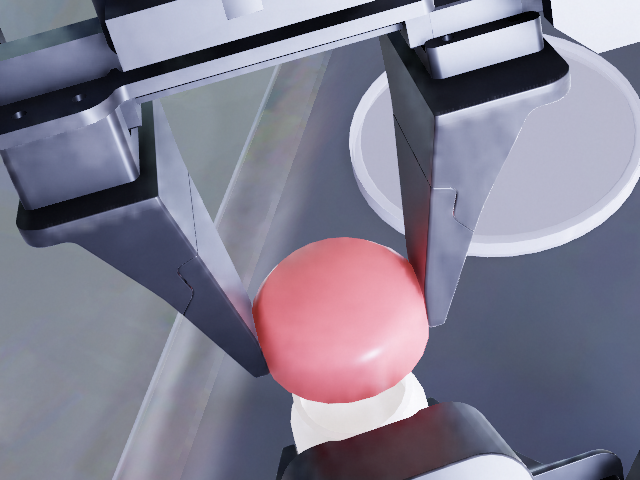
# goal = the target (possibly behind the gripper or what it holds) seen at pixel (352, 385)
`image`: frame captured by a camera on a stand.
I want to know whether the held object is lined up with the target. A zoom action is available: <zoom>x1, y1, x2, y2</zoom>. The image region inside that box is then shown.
<zoom>150, 150, 460, 460</zoom>
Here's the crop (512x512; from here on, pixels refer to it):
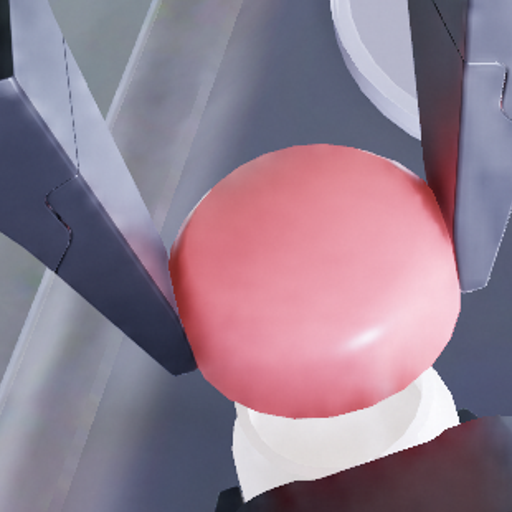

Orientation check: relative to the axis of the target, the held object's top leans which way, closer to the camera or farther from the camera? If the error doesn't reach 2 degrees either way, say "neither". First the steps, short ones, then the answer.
Leading end at (321, 303)
10 mm back along its center line: (310, 261)
If it were straight, that would be at (312, 265)
The difference has a component of 5.3 px farther from the camera
At about 5.56 px/mm, that's 5.3 / 5.56 = 1.0 mm
Its top leans asin(1.0 / 10) = 6° that way, so its leading end points closer to the camera
Answer: farther

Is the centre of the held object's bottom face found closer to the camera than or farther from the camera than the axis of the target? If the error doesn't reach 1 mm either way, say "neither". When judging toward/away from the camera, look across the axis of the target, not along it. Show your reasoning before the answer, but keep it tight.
Leading end at (321, 303), target at (334, 389)
Gap along the axis ≈ 36.6 mm
Pushed straight on, it lands at (350, 426)
Its miss has a component of 39.9 px closer to the camera
Scale that way ≈ 5.17 px/mm
Offset = 39.9 / 5.17 = 7.7 mm
Answer: closer

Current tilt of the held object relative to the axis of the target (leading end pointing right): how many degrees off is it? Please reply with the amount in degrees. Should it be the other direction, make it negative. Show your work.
Leading end at (321, 303)
10 mm back along its center line: (310, 261)
If it were straight, that would be at (312, 265)
The difference has a component of 1.0 px left
At about 6.84 px/mm, that's 1.0 / 6.84 = 0.1 mm
Its top leans asin(0.1 / 10) = 1° that way, so its leading end points right
Answer: 1
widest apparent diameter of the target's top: 201 px
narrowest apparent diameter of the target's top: 170 px
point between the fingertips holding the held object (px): (313, 323)
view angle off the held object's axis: 40 degrees
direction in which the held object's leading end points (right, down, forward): [0.18, 0.69, 0.71]
